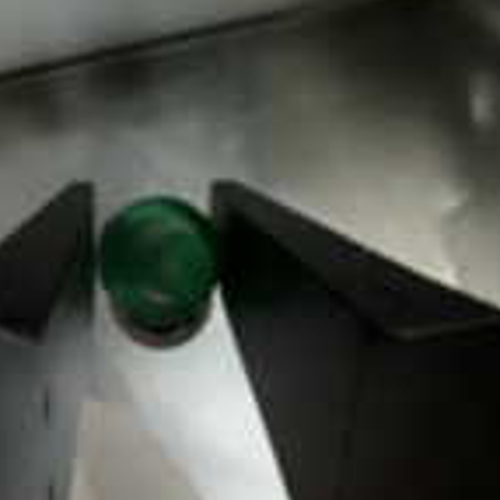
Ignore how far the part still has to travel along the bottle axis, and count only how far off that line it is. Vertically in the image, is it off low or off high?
High
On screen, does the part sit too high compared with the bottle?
Yes
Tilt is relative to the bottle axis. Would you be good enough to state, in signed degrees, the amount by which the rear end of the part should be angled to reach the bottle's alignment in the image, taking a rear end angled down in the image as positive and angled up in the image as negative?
-7°
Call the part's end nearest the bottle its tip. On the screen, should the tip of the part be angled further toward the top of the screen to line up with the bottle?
No
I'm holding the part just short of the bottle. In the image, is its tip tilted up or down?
Up
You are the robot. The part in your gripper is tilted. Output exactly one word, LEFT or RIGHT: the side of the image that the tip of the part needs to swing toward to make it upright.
RIGHT
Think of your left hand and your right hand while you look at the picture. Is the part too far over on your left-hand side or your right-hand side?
It's too far over on the left-hand side.
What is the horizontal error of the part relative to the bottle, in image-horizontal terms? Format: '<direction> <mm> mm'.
left 1 mm
